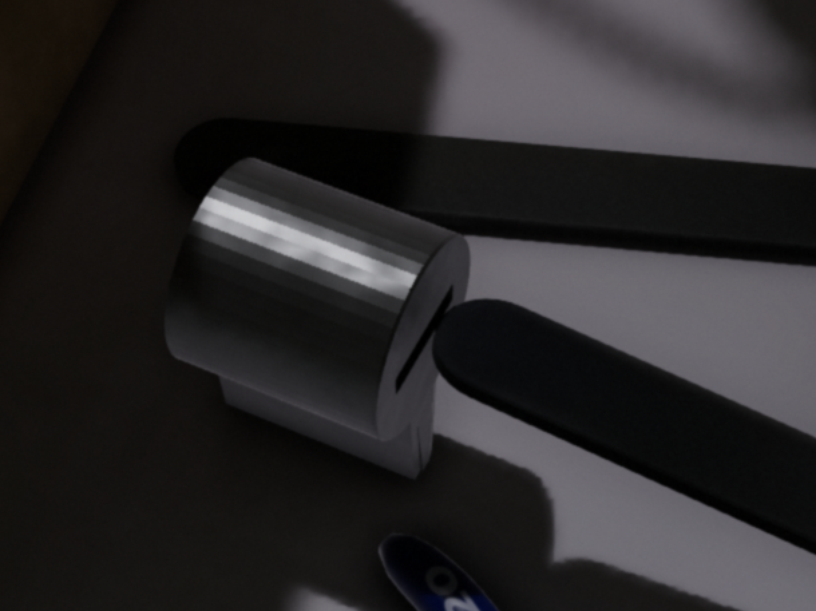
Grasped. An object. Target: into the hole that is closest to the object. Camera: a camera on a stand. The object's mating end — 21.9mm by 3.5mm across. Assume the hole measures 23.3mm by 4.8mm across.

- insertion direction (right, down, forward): [-0.90, -0.34, 0.28]
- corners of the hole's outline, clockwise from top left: (452, 283), (452, 299), (395, 395), (395, 380)
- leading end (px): (438, 325)

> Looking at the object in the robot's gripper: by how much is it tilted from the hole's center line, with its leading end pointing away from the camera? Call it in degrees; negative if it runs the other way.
-7

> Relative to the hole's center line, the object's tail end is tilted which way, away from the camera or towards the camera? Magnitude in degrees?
7 deg away

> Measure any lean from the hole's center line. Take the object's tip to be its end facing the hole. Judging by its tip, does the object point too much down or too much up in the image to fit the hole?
up
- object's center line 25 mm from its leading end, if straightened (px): (572, 376)
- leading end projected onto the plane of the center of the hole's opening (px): (419, 317)

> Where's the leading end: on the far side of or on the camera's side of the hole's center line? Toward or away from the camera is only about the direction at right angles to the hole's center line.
camera's side

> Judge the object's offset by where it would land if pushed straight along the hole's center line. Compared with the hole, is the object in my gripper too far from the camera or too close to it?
It's too close to the camera.
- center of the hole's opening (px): (424, 338)

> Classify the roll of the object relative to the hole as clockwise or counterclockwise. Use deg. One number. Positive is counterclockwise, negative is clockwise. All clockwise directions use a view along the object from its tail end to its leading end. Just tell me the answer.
-10
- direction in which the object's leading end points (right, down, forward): [-0.90, -0.41, 0.17]
